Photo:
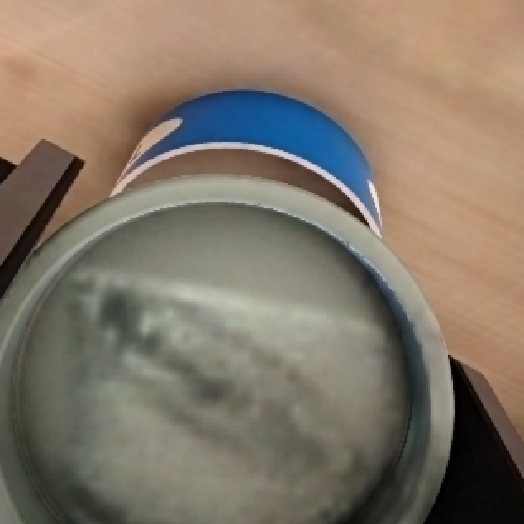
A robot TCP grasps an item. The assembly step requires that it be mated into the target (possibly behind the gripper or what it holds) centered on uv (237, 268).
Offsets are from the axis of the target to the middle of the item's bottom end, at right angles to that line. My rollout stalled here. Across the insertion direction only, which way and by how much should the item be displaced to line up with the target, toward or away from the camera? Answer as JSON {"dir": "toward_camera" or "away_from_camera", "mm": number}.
{"dir": "away_from_camera", "mm": 9.6}

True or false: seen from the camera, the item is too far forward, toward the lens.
True

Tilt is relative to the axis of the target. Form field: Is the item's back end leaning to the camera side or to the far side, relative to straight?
The back end leans 25° to the camera side.

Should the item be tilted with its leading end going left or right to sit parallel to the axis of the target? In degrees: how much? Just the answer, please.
Right, 6°

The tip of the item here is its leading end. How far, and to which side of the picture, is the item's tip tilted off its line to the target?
6° to the left

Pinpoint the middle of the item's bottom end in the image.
(214, 385)

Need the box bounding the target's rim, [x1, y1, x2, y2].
[100, 149, 380, 364]

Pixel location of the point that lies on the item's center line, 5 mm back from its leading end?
(214, 404)

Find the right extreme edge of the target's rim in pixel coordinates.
(377, 295)

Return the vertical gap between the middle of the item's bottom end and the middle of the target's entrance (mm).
34.8 mm

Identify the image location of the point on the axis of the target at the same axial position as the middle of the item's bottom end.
(208, 424)

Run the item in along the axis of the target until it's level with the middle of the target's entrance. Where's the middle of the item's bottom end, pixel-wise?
(243, 233)
